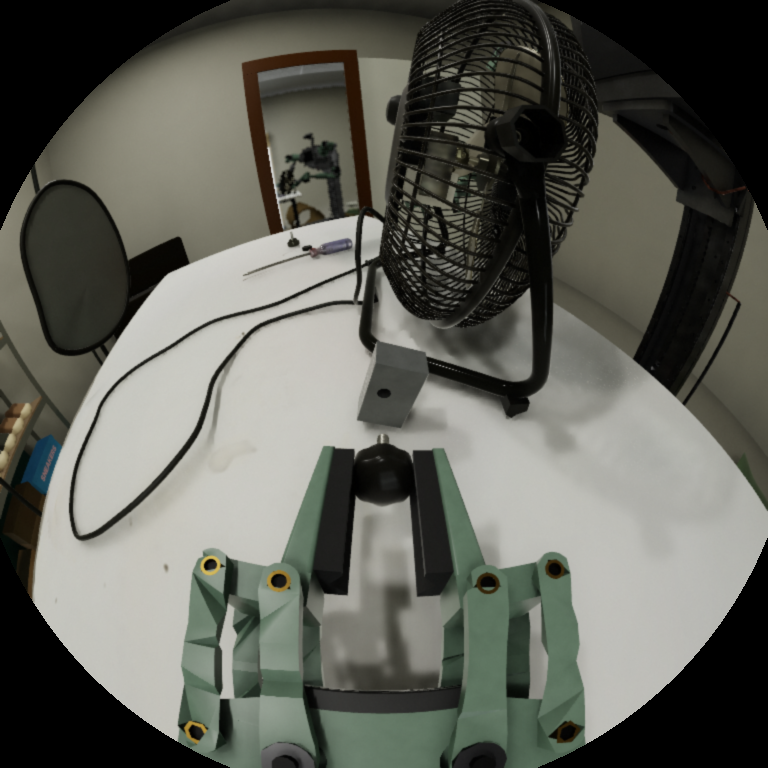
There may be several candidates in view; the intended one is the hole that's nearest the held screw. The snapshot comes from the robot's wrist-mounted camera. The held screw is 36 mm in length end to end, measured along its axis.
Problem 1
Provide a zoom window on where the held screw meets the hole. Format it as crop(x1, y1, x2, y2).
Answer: crop(300, 350, 480, 530)
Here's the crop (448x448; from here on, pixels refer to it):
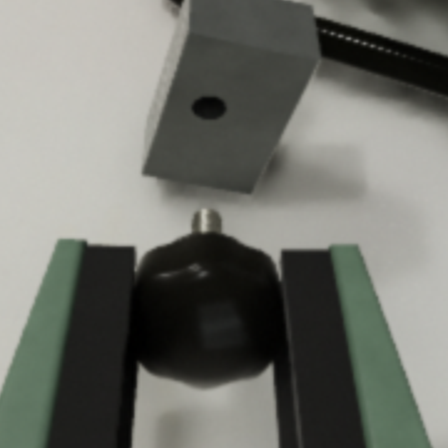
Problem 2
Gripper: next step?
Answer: Tilt the held screw's rear end 22° away from the camera, pivoting on its leading end. Then slide it straight in.
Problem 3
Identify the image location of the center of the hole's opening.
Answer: [209, 108]
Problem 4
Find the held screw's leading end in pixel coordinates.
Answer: [207, 220]
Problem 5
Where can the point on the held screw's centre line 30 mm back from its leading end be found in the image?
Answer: [205, 323]
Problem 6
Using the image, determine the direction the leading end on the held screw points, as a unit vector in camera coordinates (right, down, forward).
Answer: [0.00, -0.37, 0.93]
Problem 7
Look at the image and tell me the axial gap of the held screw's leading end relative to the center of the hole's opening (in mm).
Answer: 30.9 mm
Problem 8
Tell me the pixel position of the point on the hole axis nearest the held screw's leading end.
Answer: [207, 222]
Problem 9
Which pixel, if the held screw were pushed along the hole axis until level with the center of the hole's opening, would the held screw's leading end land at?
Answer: [208, 106]
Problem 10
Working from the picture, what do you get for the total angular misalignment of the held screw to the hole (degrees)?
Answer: 22°
